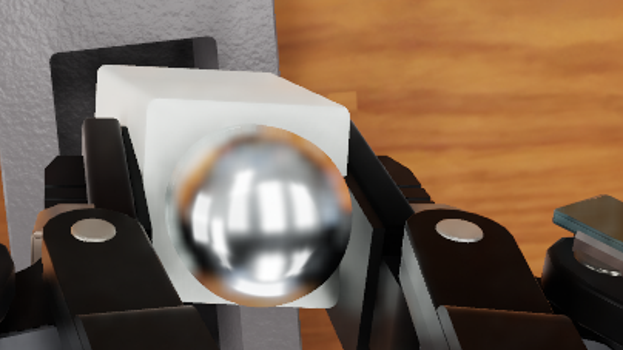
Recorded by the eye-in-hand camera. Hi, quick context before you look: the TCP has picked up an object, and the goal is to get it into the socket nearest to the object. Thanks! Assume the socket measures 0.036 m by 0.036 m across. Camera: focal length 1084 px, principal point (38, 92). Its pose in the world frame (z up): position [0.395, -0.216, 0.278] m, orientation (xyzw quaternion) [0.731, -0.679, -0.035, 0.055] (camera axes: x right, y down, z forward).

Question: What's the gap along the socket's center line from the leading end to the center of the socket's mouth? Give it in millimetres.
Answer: Unclear from nearly end-on: about 14 to 38 mm. A side view would settle it.
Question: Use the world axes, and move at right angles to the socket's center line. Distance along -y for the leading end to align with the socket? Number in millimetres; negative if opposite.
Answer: -6
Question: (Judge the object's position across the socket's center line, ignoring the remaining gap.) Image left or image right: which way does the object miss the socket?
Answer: Image right
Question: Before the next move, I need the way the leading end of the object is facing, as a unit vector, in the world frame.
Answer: [-0.08, -0.02, -1.00]
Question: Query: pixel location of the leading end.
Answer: (182, 157)
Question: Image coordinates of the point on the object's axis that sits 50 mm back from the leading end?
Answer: (229, 193)
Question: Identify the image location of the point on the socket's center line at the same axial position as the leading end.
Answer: (152, 143)
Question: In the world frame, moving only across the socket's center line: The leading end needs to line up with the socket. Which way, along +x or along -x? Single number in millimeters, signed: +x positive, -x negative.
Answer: 2
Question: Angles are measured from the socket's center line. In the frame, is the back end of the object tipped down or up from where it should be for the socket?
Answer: up
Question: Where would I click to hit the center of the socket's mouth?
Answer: (140, 127)
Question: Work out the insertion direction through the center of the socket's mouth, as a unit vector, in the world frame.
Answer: [0.00, 0.00, -1.00]
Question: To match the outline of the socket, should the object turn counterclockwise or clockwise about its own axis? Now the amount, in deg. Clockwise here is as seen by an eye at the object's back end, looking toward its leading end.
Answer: Counterclockwise, 9 degrees
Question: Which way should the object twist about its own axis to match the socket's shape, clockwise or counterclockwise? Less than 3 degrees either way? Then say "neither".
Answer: Counterclockwise
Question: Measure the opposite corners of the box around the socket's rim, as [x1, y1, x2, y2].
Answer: [48, 35, 230, 217]
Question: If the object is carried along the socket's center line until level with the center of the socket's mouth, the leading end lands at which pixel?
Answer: (167, 139)
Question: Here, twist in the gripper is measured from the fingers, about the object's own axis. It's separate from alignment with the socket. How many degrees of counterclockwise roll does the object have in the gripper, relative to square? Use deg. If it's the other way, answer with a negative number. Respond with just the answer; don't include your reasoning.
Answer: -3
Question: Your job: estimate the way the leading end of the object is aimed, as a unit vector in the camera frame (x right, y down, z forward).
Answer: [-0.01, -0.05, 1.00]
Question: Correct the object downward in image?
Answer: No
